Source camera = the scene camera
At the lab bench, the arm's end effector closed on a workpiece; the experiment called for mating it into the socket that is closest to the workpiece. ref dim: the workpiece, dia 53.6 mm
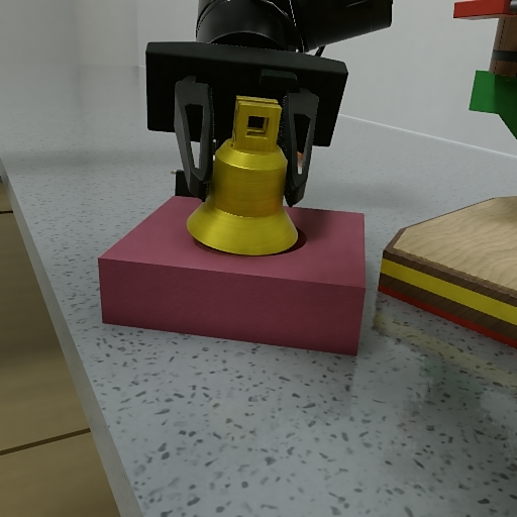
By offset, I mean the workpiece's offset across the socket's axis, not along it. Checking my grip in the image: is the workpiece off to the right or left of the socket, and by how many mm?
Left, 4 mm
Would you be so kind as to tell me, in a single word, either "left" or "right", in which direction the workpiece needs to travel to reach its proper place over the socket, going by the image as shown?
right
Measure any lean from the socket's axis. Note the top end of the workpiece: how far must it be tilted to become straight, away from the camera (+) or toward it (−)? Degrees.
7°
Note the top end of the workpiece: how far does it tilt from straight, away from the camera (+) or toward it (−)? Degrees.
-7°
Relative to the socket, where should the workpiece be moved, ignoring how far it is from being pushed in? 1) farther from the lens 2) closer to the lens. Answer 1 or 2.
1
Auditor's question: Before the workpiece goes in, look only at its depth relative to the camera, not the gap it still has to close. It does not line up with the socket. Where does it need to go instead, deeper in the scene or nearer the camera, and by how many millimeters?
Deeper in the scene, 3 mm
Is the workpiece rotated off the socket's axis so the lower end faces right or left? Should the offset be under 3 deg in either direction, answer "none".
left
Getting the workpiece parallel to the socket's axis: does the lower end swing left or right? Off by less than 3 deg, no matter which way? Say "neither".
right
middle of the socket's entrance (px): (251,235)
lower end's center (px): (242,228)
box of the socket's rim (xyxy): [195, 217, 307, 256]
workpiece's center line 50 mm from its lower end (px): (255,125)
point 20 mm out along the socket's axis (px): (253,195)
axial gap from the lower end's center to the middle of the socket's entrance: 5 mm
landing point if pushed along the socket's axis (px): (242,237)
